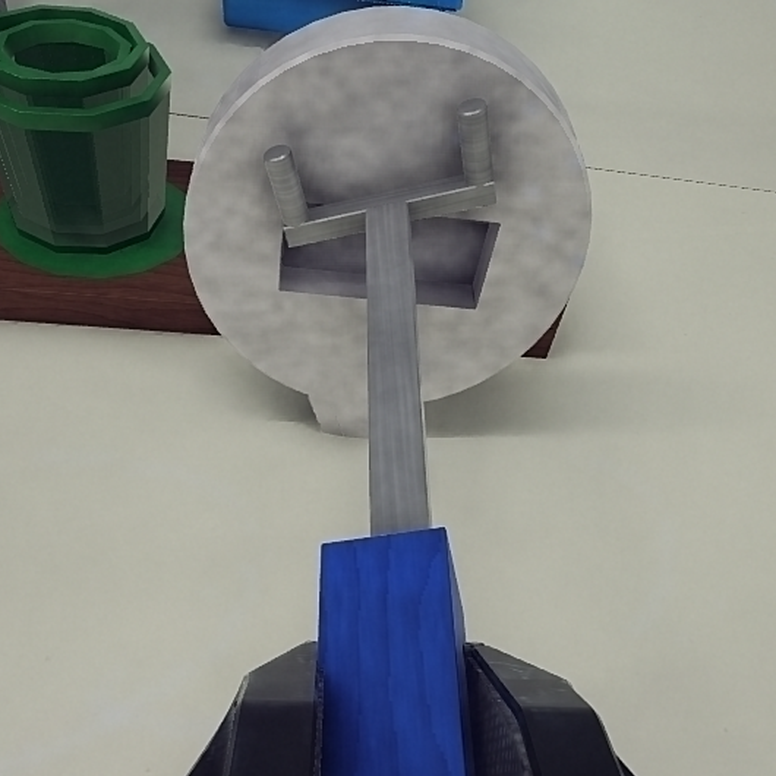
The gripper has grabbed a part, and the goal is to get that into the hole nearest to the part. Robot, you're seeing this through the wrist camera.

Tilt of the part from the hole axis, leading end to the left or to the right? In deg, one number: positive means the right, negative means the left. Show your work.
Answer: Leading end at (380, 168)
50 mm back along its center line: (386, 315)
If it were straight, that would be at (386, 314)
The difference has a component of 0.7 px to the left
At about 5.69 px/mm, that's 0.7 / 5.69 = 0.1 mm
Its back end leans asin(0.1 / 50) = 0° that way
=> 0
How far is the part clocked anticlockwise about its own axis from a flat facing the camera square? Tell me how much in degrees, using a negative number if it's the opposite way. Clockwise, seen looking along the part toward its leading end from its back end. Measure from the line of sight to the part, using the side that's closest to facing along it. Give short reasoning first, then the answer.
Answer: Across its leading end, its midline runs from (277, 192) to (490, 144)
Square to the camera, that would run from (273, 176) to (490, 161)
So it's rolled about 9° anticlockwise
=> 9
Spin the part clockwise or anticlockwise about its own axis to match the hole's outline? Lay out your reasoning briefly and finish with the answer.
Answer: Across its leading end, its midline runs from (277, 192) to (490, 144)
Matched to the hole, that would run from (272, 157) to (486, 180)
So it's rolled about 20° anticlockwise
=> Clockwise
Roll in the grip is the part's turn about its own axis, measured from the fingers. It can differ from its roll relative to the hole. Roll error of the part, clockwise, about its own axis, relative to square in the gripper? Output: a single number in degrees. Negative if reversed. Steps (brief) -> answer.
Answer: Across its leading end, its midline runs from (277, 192) to (490, 144)
Square in the fingers, that would run from (272, 166) to (488, 171)
So it's rolled about 15° anticlockwise
=> -15
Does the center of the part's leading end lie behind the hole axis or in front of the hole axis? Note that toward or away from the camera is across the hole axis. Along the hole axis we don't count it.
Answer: In front
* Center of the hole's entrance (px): (385, 258)
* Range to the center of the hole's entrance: 20.6 cm
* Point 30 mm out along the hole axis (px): (388, 339)
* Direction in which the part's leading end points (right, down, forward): [0.02, -0.80, 0.60]
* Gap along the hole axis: 1.8 mm
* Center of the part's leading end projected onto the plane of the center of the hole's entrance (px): (380, 164)
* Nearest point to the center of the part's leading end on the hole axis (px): (385, 262)
